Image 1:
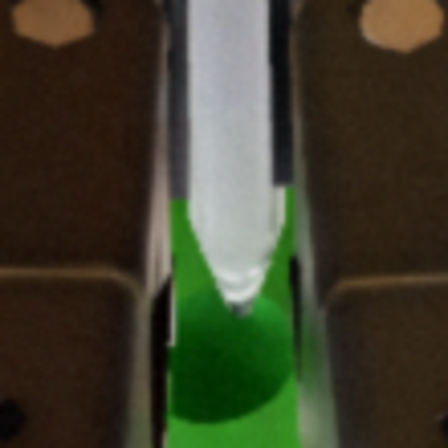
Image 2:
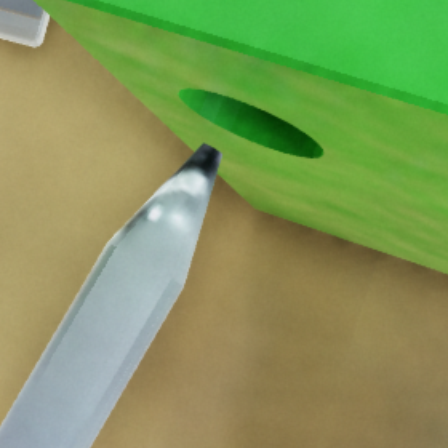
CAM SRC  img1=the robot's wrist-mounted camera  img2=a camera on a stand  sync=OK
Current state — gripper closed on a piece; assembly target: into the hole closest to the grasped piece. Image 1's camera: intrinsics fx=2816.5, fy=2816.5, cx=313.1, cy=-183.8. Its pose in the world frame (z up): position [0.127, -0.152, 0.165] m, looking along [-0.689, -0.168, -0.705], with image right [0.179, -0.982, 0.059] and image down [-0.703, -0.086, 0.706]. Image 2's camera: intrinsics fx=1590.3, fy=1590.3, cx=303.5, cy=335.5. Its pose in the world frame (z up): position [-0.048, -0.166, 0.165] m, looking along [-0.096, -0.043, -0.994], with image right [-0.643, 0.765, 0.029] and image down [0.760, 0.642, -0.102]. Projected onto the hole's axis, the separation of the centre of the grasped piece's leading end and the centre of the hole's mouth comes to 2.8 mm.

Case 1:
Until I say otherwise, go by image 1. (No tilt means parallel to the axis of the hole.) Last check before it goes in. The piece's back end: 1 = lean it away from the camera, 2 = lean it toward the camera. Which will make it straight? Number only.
2
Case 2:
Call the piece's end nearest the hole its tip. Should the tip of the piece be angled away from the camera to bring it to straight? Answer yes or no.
yes
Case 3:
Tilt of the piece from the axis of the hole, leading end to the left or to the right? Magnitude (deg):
7.7° left
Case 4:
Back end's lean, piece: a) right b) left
a
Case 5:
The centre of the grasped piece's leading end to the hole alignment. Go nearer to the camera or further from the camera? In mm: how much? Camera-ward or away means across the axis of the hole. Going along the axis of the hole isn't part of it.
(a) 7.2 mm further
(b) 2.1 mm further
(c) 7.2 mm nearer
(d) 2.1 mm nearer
d
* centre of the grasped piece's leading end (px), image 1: x=240, y=307
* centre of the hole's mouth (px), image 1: x=217, y=354
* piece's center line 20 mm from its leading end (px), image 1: x=234, y=148
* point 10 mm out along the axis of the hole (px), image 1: x=198, y=287
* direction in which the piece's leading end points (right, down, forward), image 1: [0.01, 0.75, 0.66]
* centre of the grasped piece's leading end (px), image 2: x=212, y=148
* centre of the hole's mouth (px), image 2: x=251, y=124
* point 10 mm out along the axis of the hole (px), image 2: x=207, y=228
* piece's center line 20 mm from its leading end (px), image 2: x=101, y=343
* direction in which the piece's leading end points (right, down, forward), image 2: [0.49, -0.87, 0.03]
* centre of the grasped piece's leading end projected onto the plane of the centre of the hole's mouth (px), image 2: x=224, y=120
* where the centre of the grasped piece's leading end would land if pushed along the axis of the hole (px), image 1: x=245, y=325
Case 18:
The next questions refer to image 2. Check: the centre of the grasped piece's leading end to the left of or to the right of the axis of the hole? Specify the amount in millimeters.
2.3 mm left
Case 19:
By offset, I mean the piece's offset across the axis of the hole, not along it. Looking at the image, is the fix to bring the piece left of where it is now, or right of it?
The fix is to bring it right.
